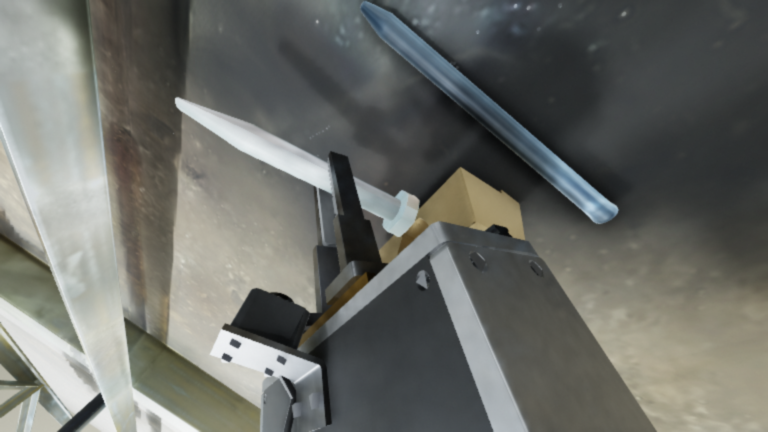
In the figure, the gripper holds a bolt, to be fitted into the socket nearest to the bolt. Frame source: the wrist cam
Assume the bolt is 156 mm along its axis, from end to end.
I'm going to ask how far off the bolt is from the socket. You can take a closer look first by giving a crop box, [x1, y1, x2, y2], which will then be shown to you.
[200, 80, 500, 380]
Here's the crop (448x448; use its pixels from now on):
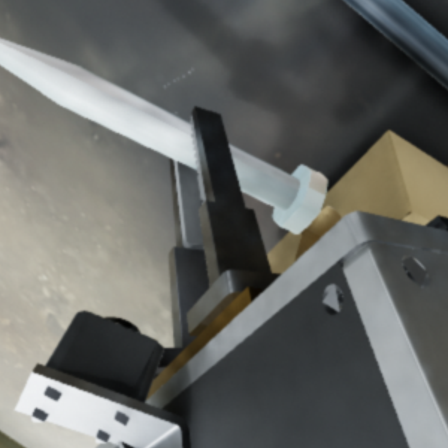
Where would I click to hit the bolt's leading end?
[310, 204]
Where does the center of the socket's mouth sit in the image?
[316, 241]
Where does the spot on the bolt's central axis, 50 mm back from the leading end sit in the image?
[221, 160]
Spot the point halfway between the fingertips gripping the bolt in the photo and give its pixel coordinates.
[194, 136]
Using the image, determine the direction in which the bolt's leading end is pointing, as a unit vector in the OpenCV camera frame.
[0.85, 0.41, 0.33]
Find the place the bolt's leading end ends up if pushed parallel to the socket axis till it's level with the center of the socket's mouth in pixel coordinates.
[329, 214]
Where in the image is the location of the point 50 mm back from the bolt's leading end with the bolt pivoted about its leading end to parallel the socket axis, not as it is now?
[221, 158]
